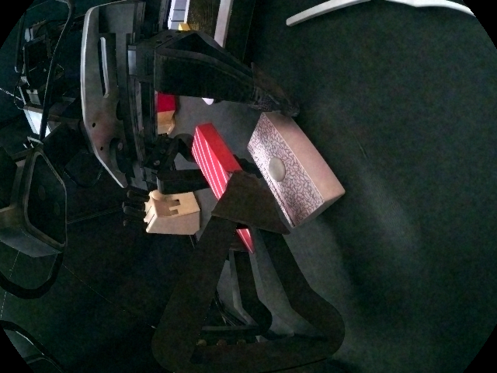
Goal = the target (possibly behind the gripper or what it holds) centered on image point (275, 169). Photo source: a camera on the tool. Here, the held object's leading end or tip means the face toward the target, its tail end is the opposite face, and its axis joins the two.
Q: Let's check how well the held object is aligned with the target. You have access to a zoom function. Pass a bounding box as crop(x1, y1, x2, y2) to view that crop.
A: crop(150, 80, 330, 260)
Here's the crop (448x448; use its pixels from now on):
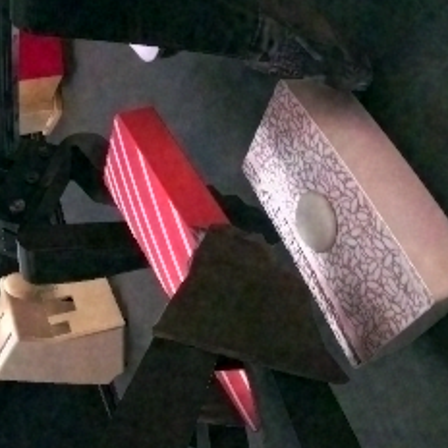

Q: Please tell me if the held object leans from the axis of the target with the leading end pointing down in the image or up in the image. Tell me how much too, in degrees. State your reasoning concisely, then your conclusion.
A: Leading end at (214, 253)
10 mm back along its center line: (177, 267)
If it were straight, that would be at (174, 263)
The difference has a component of 4.9 px down in the image
At about 4.59 px/mm, that's 4.9 / 4.59 = 1.1 mm
Its tail end leans asin(1.1 / 10) = 6° that way, so its leading end points up in the image
Final answer: up, 6°

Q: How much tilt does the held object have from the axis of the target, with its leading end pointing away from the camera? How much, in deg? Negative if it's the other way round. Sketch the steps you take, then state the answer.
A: If it were straight, the held object would be seen about 66° from end-on
It's seen about 61° from end-on
Its tail end leans 66 - 61 = 5° towards the camera, so its leading end points away from the camera
Final answer: 5
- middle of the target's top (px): (311, 223)
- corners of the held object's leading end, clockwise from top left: (151, 102), (336, 377), (284, 412), (134, 170)
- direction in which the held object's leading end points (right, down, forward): [0.78, -0.32, 0.53]
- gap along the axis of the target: 26.4 mm
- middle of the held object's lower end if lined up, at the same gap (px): (217, 244)
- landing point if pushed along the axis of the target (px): (307, 231)
